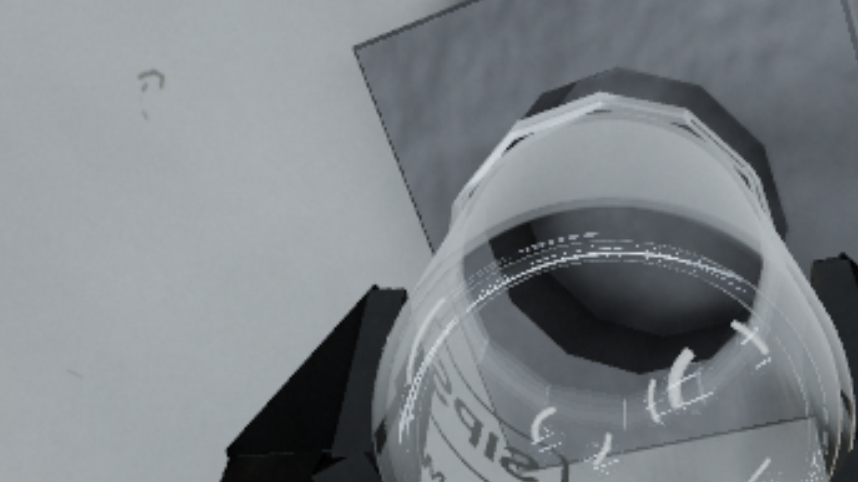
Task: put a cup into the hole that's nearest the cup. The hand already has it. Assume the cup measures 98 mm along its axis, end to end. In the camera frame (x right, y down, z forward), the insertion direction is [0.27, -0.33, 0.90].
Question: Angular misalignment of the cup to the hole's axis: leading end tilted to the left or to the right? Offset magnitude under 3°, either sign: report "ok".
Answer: left

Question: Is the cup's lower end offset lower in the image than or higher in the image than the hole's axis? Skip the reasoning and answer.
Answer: lower

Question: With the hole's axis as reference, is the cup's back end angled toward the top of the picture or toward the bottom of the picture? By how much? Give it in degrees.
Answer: 0°

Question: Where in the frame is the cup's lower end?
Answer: (612, 255)

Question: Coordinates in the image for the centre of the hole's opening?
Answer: (629, 228)

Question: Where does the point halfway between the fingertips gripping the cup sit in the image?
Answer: (611, 299)

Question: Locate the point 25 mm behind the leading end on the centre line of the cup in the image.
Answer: (613, 289)

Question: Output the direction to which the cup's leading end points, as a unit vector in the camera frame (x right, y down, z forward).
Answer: [0.00, -0.35, 0.94]

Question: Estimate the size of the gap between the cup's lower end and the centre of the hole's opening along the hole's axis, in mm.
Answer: 10.8

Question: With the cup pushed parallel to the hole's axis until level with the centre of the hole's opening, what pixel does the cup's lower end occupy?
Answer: (624, 244)

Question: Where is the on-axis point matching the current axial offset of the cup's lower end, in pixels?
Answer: (617, 239)
